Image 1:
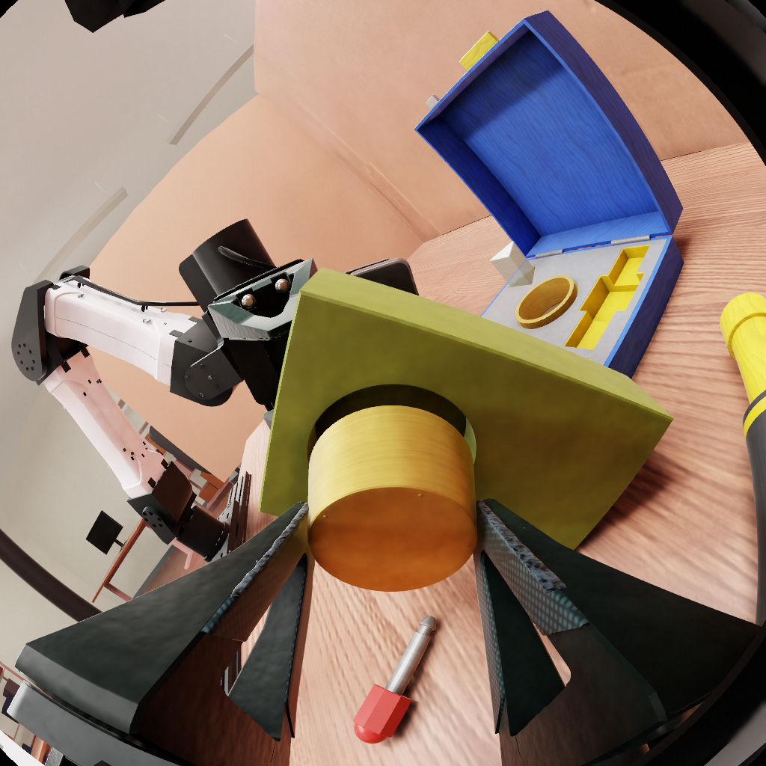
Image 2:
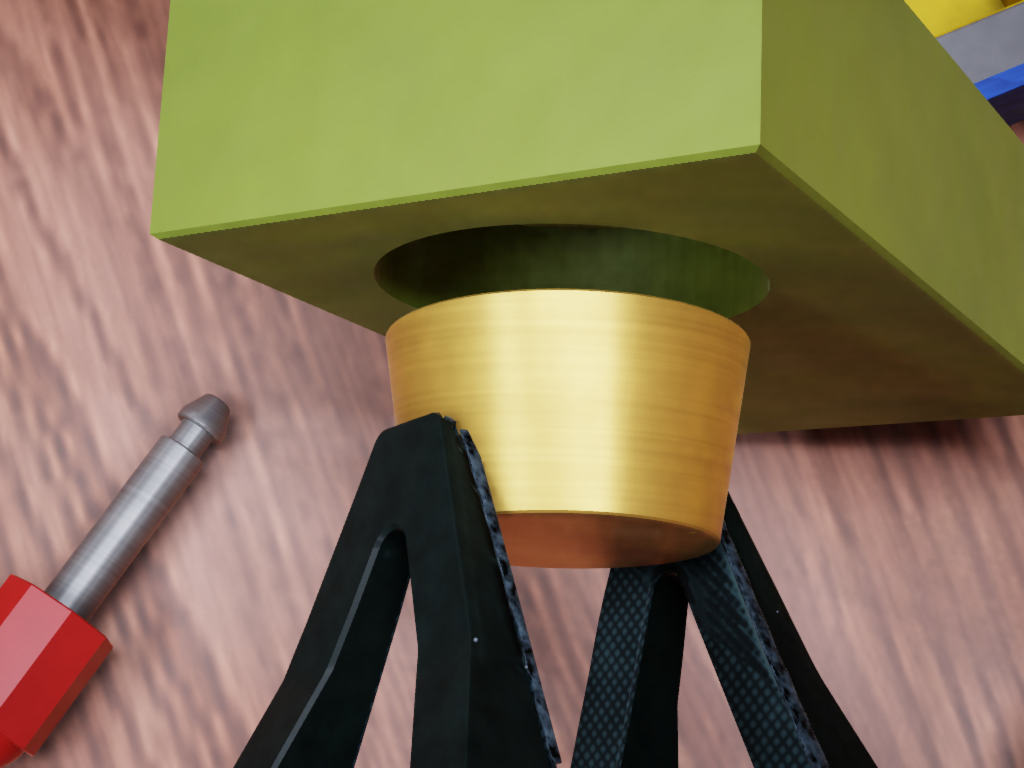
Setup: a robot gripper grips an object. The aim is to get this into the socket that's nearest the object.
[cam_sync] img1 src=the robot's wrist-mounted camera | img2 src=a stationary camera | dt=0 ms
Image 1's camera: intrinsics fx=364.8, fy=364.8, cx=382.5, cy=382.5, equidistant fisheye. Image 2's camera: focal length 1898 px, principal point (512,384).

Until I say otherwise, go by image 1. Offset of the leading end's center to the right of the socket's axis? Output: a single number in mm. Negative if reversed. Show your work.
Leading end at (391,477), socket at (392,459)
Gap along the axis ≈ 8.6 mm
Pushed straight in, it lands at (390,459)
Its miss has a component of 1.3 px to the left
Scale that way ≈ 3.08 px/mm
Offset = 1.3 / 3.08 = 0.4 mm
=> -0.4
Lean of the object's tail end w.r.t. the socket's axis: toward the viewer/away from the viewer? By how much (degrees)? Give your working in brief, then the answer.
If it were straight, the object would be seen about 42° from end-on
It's seen about 40° from end-on
Its tail end leans 42 - 40 = 2° toward the viewer, so its leading end points away from the viewer
=> Toward, 2°
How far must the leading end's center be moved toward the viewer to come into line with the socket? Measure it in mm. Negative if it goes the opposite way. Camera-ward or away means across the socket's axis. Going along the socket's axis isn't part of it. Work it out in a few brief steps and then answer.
Image 1: leading end at (391,477), socket at (392,459)
Image 2: leading end at (567,343), socket at (571,284)
Let g be the gap along the axis, d the offset away from image 1's camera, and s the offset to the right in image 1
s ≈ -0.4 mm
In image 1 it looks 5.3 mm out along the axis: 0.63 g + 0.77 d = 5.3
In image 2 it looks 8.2 mm out along the axis: 0.96 g + 0.21 d + 0.18 s = 8.2
Solving: g = 8.7 mm, d = -0.2 mm
=> -0.2
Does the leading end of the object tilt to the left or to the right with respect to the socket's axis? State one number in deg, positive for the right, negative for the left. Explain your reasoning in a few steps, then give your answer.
Leading end at (391,477)
20 mm back along its center line: (392,524)
If it were straight, that would be at (393,526)
The difference has a component of 0.8 px to the left
At about 3.8 px/mm, that's 0.8 / 3.8 = 0.2 mm
Its tail end leans asin(0.2 / 20) = 1° that way, so its leading end points to the right
=> 1
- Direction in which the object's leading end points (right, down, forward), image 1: [0.01, -0.42, 0.91]
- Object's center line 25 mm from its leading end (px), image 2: (564,519)
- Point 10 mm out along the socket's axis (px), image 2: (568,353)
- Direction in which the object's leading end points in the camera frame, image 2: [0.02, -0.97, 0.26]
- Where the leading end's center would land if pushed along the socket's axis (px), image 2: (569,283)
